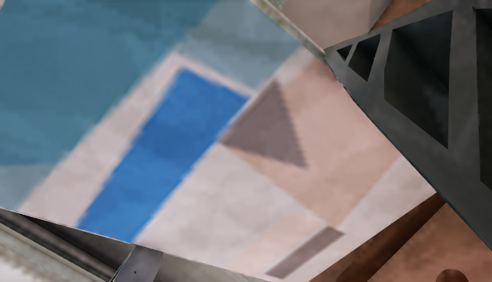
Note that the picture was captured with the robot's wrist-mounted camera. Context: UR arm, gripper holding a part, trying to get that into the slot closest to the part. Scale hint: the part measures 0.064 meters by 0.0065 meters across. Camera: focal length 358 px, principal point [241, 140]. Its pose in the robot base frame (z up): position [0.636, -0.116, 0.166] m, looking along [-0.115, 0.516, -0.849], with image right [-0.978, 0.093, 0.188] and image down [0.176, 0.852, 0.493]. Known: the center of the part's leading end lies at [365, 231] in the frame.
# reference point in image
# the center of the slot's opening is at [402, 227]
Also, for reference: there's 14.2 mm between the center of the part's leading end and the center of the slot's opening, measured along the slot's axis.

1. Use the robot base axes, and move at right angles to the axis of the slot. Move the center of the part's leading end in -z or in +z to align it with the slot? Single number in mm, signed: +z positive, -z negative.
-2
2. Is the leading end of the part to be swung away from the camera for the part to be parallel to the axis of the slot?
no
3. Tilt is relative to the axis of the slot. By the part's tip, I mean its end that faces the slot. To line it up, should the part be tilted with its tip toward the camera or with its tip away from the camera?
Tilt it 9° with its tip toward the camera.
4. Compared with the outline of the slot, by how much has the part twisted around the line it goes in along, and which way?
Clockwise, 8°.
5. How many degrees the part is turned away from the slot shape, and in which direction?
8° clockwise
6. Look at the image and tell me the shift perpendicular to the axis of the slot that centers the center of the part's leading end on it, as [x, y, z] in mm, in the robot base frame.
[-3.6, -4.5, -2.4]
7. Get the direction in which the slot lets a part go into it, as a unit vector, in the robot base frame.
[-0.79, 0.62, 0.00]
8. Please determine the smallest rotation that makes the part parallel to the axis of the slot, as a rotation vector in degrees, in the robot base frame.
[4, 6, 6]
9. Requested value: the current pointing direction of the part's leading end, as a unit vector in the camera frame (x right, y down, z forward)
[0.73, 0.41, 0.54]
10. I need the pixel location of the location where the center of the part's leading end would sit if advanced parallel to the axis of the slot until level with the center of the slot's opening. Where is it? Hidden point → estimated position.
[395, 244]
